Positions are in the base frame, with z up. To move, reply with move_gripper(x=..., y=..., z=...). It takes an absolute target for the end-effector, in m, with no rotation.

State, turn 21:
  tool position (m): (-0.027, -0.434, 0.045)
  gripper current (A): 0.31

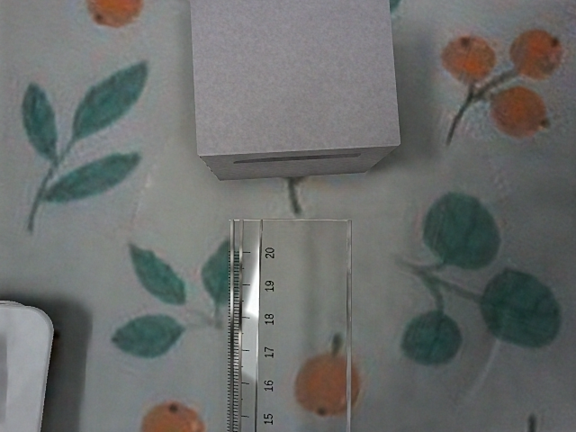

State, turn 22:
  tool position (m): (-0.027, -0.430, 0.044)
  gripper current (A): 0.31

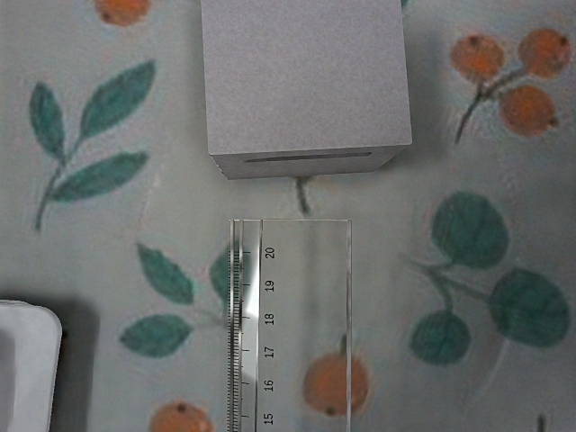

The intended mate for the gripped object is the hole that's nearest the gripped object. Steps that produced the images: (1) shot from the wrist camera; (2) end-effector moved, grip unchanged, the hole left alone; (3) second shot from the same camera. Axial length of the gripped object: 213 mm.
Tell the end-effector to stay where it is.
move_gripper(x=-0.027, y=-0.430, z=0.044)
